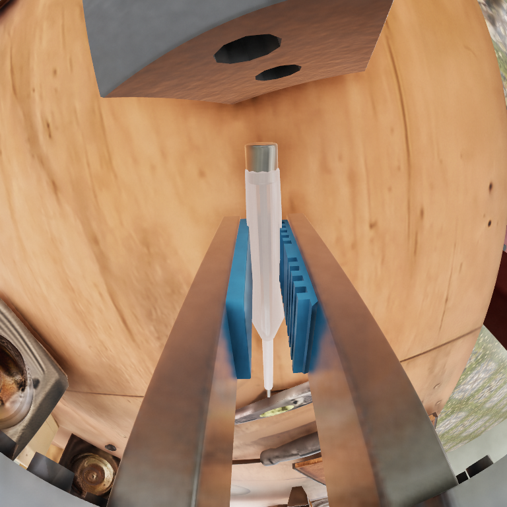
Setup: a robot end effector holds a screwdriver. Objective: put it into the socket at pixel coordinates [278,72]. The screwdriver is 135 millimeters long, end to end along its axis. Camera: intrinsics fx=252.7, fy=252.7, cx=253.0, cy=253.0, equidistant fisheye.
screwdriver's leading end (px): [260, 143]
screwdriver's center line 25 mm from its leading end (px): [264, 225]
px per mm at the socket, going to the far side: 0.9
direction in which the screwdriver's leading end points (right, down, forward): [-0.05, -0.85, -0.52]
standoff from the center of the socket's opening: 18.5 mm
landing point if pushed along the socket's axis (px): [242, 81]
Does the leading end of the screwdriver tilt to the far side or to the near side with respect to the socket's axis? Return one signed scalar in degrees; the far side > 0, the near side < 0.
-7
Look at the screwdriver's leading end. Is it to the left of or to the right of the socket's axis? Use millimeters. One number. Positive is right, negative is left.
-9.9
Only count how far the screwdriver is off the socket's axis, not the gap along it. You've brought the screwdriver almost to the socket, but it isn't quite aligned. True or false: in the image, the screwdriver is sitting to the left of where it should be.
True
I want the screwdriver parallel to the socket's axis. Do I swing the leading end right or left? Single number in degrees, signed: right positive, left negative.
-13
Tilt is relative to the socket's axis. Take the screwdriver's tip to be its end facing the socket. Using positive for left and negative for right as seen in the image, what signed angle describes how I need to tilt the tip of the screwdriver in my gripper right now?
13°
